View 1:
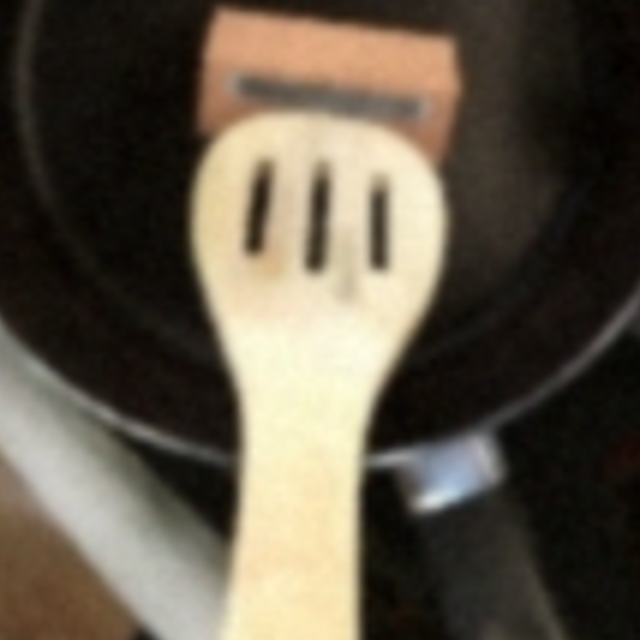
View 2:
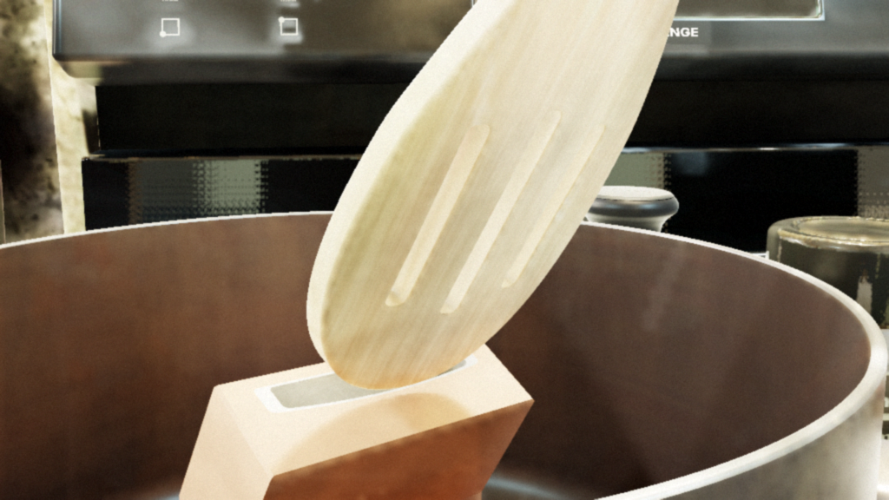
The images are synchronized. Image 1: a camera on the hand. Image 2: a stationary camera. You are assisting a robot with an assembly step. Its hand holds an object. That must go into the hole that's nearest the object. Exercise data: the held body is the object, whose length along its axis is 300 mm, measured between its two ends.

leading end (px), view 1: (326, 123)
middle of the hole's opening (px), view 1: (327, 99)
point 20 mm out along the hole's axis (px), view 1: (325, 138)
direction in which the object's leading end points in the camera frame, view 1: [0.08, -0.58, 0.81]
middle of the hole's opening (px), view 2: (378, 378)
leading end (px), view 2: (398, 379)
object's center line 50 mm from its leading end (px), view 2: (496, 173)
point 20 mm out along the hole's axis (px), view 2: (411, 304)
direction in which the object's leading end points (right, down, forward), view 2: [-0.36, 0.78, 0.52]
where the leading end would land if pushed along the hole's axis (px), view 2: (392, 394)
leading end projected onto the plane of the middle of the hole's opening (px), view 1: (326, 115)

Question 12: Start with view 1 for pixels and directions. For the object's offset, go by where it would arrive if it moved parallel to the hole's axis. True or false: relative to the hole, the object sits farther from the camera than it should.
True

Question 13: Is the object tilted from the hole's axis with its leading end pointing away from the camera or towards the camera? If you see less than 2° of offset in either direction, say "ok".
ok

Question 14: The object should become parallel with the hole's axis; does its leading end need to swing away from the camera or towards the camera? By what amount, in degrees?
0°

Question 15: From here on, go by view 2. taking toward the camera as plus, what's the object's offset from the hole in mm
+2.7 mm

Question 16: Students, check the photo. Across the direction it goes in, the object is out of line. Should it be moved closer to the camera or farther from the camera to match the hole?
Farther
